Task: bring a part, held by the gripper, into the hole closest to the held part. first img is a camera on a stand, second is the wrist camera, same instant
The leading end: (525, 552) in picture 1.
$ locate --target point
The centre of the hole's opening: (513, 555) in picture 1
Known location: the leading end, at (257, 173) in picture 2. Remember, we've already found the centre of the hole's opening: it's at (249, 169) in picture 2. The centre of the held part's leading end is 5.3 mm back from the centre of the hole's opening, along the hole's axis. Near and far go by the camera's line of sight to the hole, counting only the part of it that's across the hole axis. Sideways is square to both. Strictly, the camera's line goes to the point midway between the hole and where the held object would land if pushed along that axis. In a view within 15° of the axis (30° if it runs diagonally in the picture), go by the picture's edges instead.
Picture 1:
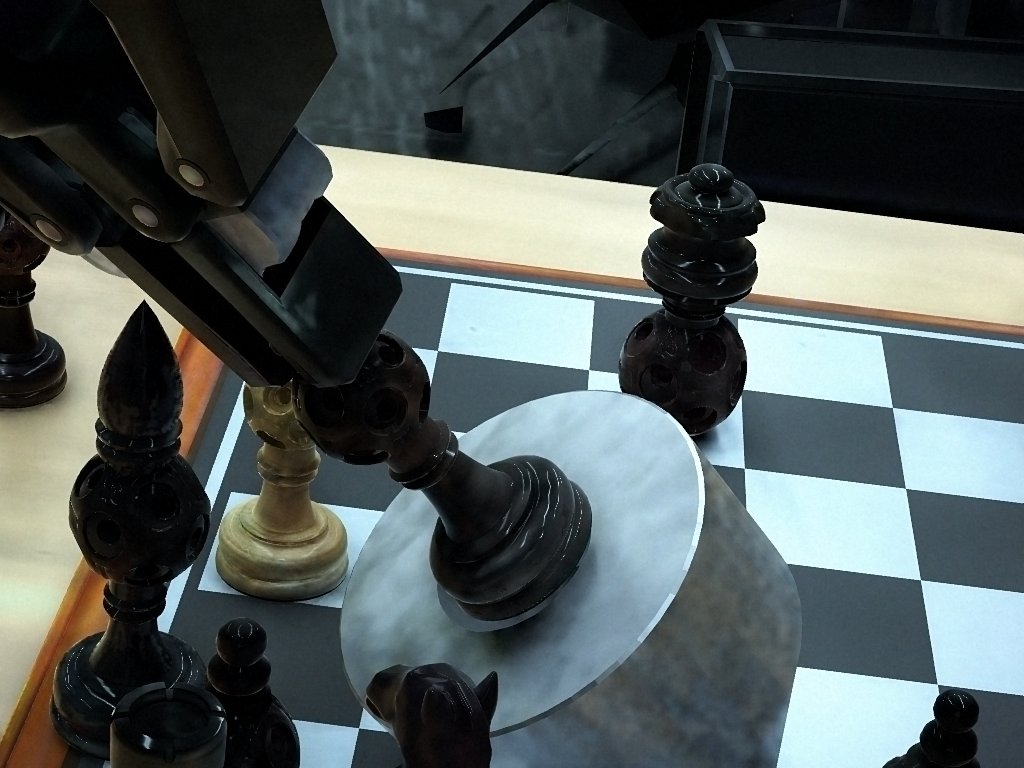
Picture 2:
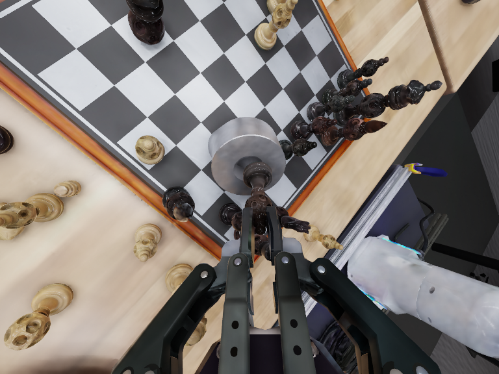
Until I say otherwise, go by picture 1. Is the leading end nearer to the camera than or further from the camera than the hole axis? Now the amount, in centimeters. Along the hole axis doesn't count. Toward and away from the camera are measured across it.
nearer, 0.76 cm

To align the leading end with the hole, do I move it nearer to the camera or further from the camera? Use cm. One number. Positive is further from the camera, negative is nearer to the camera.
0.76

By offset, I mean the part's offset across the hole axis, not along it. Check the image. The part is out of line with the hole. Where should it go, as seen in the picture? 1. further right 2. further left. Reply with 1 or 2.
2

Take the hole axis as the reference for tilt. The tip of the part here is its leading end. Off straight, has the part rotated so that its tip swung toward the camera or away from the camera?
Toward the camera

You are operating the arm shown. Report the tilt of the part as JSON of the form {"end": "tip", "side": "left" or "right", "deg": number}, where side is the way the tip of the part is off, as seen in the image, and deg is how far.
{"end": "tip", "side": "right", "deg": 3}

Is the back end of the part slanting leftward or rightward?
It slants leftward.
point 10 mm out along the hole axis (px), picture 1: (484, 522)
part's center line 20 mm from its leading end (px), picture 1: (454, 483)
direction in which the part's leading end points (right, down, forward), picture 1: [0.59, 0.61, 0.54]
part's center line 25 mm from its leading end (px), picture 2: (258, 190)
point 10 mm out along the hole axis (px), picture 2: (250, 175)
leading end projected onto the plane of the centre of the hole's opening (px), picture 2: (256, 169)
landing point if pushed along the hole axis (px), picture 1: (541, 570)
